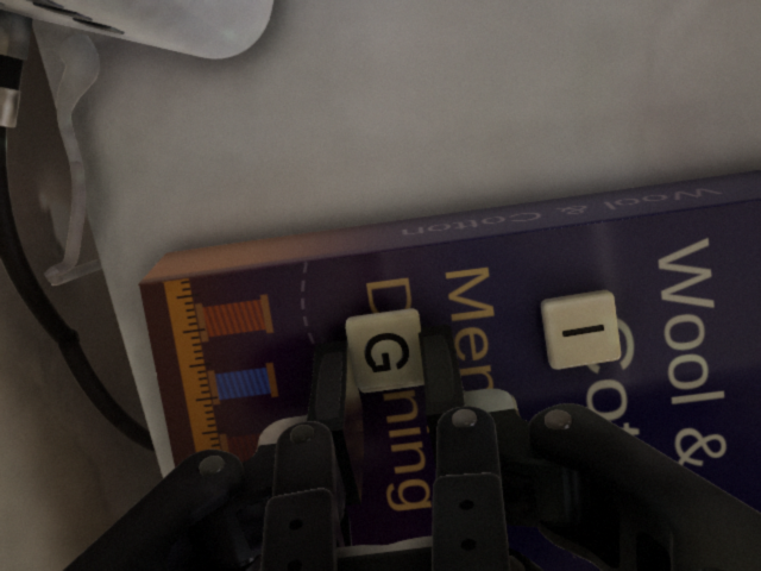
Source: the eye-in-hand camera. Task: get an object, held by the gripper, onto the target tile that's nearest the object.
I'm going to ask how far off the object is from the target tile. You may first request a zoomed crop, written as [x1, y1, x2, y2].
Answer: [260, 240, 450, 430]
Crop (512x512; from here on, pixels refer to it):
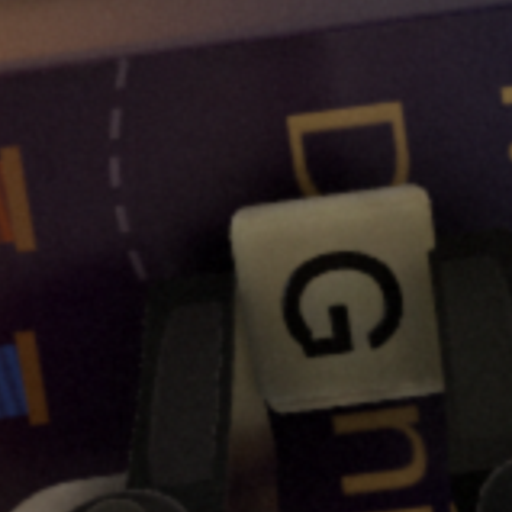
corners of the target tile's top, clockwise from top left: (238, 234), (429, 208), (456, 393), (267, 418)
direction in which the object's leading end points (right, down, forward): [0.02, -0.26, 0.97]
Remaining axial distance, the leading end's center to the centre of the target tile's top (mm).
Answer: Hard to tell when looking along the axis: about 0 to 16 mm. A look from the side would settle it.
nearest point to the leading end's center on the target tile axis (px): (345, 330)
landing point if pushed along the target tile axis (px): (343, 273)
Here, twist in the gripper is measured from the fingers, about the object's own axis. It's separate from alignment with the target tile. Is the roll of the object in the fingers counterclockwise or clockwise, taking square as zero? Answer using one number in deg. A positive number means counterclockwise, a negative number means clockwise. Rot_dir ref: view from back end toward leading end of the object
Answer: 0
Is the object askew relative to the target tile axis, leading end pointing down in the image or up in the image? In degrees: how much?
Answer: up, 5 degrees
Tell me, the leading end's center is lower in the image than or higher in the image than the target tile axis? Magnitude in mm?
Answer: higher, 4.3 mm
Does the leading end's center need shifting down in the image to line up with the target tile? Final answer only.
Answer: yes
